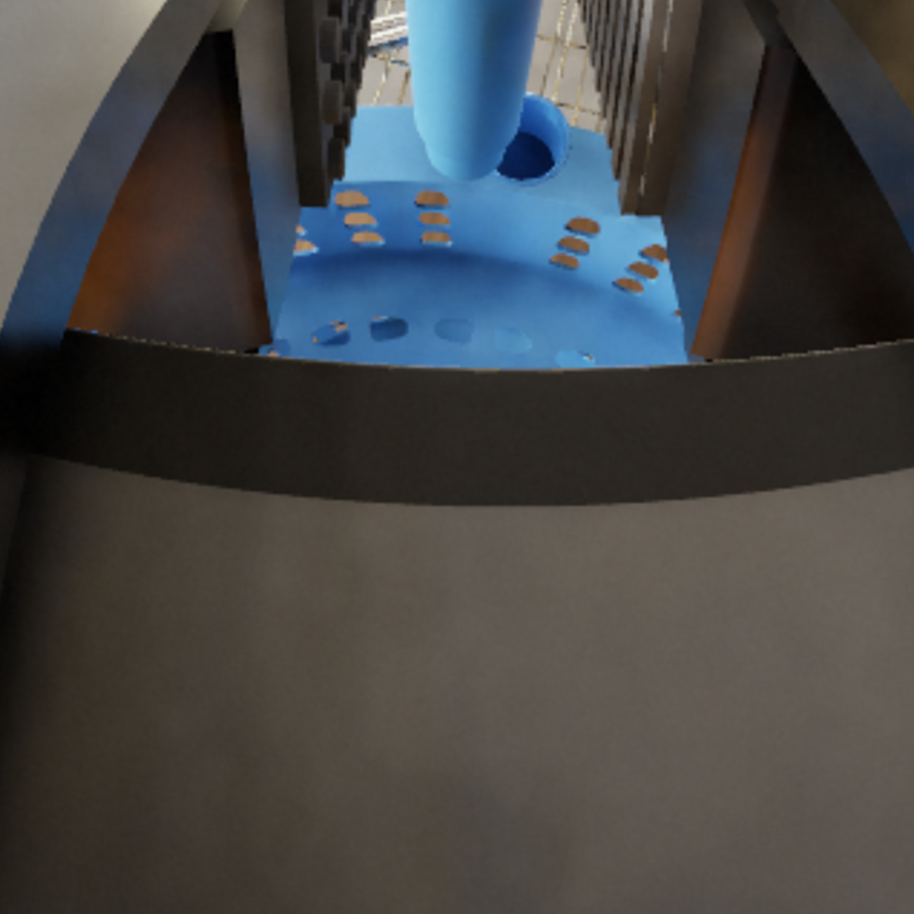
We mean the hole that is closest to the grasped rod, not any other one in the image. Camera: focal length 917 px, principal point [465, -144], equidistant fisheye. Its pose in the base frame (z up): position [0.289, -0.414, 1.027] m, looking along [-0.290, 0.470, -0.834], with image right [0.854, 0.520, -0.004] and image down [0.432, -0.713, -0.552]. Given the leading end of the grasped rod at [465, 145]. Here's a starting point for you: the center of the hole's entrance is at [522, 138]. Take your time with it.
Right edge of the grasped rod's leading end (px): [505, 148]
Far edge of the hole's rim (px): [525, 98]
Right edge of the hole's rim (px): [565, 142]
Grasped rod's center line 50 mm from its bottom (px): [471, 42]
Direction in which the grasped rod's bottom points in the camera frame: [-0.02, 0.62, 0.78]
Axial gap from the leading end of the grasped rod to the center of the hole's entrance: 7.3 mm
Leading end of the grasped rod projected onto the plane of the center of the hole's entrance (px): [465, 153]
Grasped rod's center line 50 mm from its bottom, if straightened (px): [464, 66]

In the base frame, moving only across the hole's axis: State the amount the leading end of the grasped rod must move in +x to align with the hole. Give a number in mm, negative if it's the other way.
9.1

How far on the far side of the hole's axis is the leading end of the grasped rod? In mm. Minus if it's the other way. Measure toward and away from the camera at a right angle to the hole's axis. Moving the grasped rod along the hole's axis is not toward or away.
-4.7

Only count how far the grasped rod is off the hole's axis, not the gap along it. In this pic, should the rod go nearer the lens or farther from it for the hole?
Farther

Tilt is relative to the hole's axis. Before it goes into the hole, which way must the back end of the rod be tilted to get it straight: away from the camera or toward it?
The back end must be tilted 5° toward the camera.

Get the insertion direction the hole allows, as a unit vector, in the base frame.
[0.00, 0.00, -1.00]

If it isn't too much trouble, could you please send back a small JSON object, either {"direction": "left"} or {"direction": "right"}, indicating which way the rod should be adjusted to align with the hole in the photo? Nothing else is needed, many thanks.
{"direction": "right"}

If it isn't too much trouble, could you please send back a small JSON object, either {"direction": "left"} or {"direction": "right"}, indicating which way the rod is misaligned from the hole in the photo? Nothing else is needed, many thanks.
{"direction": "left"}

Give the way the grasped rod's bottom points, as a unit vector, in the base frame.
[0.03, -0.09, -1.00]
